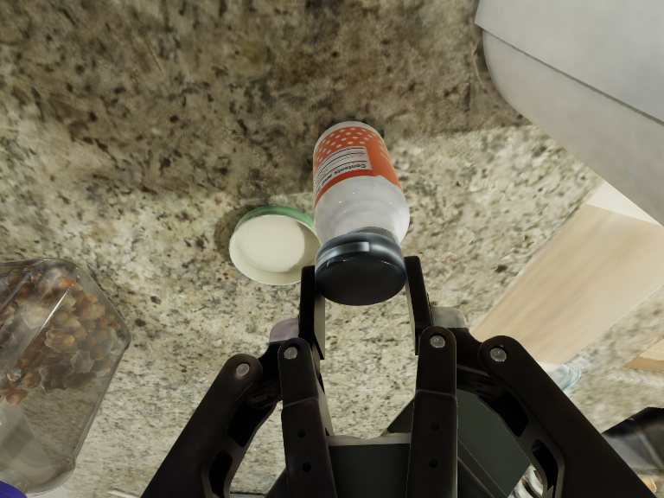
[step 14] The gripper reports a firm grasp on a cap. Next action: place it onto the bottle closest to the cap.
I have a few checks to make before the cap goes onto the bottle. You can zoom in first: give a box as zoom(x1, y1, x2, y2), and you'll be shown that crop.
zoom(260, 160, 440, 340)
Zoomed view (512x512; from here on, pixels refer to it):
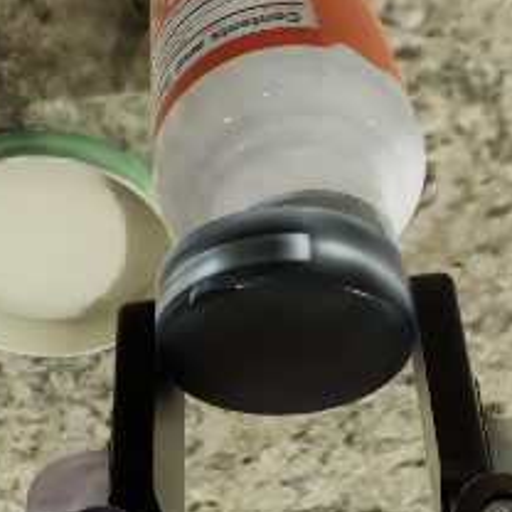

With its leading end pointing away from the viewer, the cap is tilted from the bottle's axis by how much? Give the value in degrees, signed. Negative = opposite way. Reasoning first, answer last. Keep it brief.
If it were straight, the cap would be seen about 43° from end-on
It's seen about 55° from end-on
Its tail end leans 55 - 43 = 12° away from the viewer, so its leading end points toward the viewer
Answer: -12

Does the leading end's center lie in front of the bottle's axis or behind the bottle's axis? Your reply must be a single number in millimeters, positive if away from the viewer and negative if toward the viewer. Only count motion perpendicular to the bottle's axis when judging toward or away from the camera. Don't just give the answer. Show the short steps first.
Leading end at [280, 283], bottle at [305, 265]
Gap along the axis ≈ 5.8 mm
Pushed straight on, it lands at [276, 259]
Its miss has a component of 10.1 px toward the viewer
Scale that way ≈ 4.48 px/mm
Offset = 10.1 / 4.48 = 2.3 mm
Answer: -2.3

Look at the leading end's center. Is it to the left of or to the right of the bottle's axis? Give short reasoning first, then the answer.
Leading end at [280, 283], bottle at [305, 265]
Gap along the axis ≈ 5.8 mm
Pushed straight on, it lands at [276, 259]
Its miss has a component of 27.2 px to the left
Scale that way ≈ 6.01 px/mm
Offset = 27.2 / 6.01 = 4.5 mm
Answer: left

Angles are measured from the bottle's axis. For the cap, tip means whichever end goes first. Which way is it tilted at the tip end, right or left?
right

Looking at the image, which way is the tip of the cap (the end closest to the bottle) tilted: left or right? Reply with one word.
right
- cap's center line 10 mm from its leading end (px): [283, 335]
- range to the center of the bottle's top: 17.1 cm
